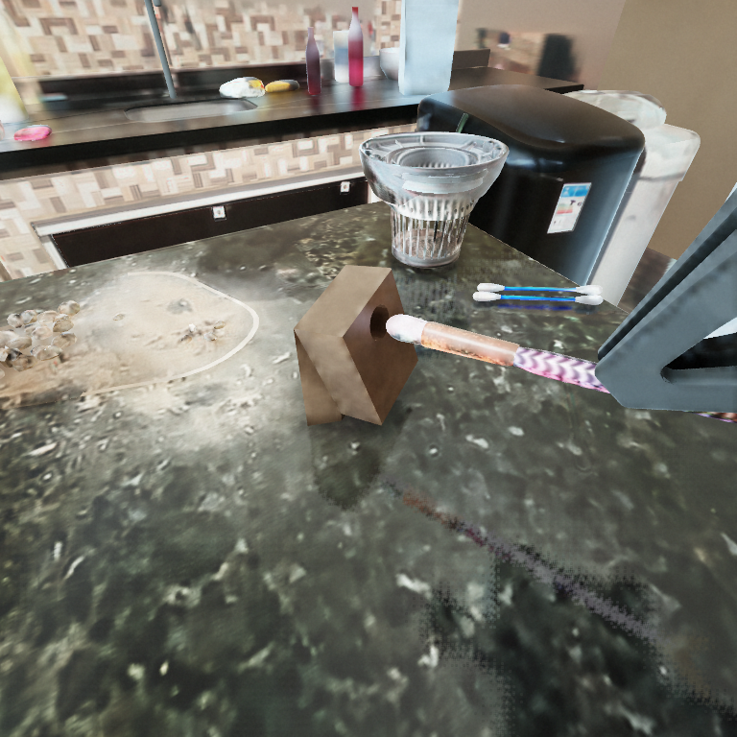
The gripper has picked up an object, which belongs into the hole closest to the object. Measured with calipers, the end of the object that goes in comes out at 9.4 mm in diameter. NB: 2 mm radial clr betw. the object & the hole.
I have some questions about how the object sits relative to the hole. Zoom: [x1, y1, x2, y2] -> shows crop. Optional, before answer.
[340, 260, 480, 400]
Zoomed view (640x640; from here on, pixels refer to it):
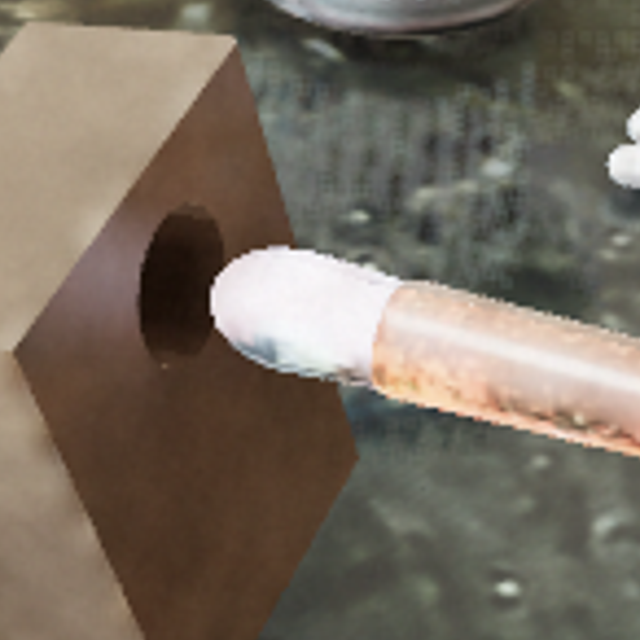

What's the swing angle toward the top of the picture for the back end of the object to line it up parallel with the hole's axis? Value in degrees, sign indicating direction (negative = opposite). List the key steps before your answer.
Leading end at (215, 291)
30 mm back along its center line: (576, 381)
If it were straight, that would be at (575, 344)
The difference has a component of 36.7 px toward the bottom of the picture
At about 13.88 px/mm, that's 36.7 / 13.88 = 2.6 mm
Its back end leans asin(2.6 / 30) = 5° that way, so its leading end points toward the top of the picture
So: +5

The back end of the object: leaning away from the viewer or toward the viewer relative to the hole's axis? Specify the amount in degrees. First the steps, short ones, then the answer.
If it were straight, the object would be seen about 60° from end-on
It's seen about 65° from end-on
Its back end leans 65 - 60 = 5° away from the viewer, so its leading end points toward the viewer
So: away, 5°

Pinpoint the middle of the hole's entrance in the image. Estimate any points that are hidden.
(183, 286)

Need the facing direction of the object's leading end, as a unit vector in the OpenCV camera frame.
[-0.86, -0.27, 0.44]

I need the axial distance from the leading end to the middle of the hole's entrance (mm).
2.9 mm

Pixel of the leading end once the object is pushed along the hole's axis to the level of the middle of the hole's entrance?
(185, 286)
